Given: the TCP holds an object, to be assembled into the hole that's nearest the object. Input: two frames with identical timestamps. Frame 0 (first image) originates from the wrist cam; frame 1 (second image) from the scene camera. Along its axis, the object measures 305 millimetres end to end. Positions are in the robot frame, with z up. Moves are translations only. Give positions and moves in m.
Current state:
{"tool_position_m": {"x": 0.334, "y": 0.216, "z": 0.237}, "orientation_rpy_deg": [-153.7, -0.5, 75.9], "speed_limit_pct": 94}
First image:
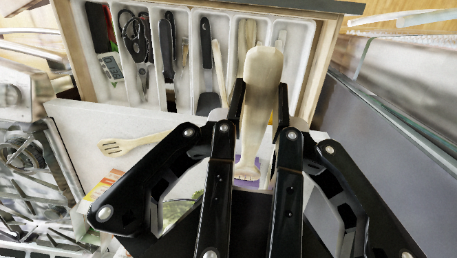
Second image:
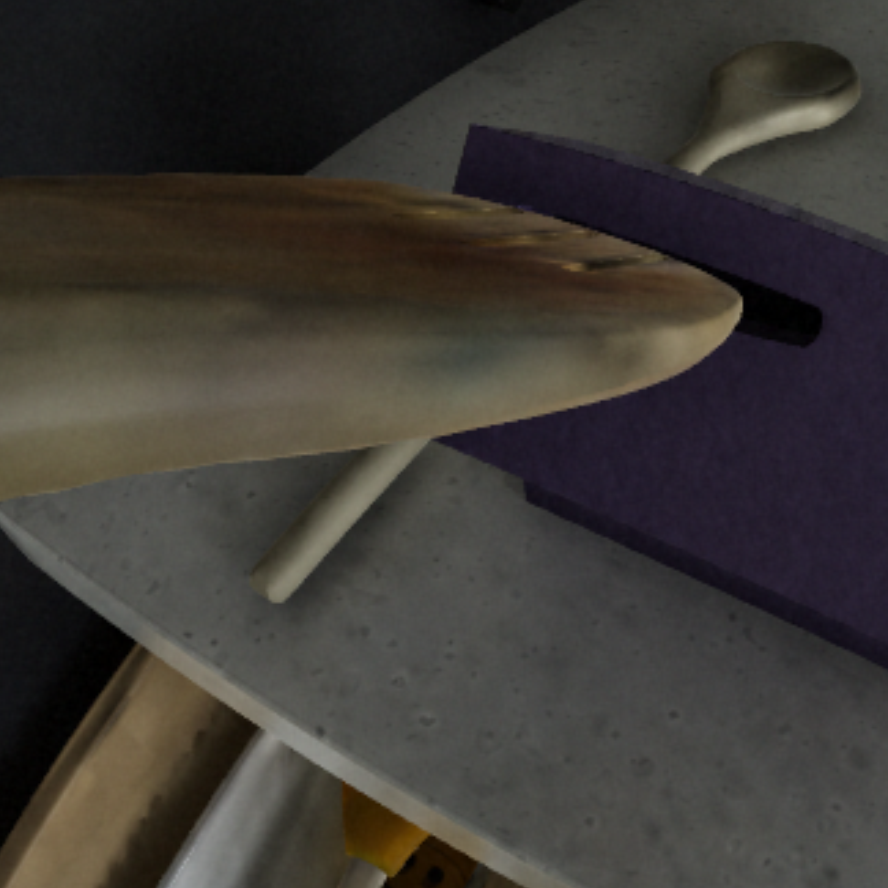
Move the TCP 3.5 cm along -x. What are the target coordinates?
{"x": 0.299, "y": 0.216, "z": 0.237}
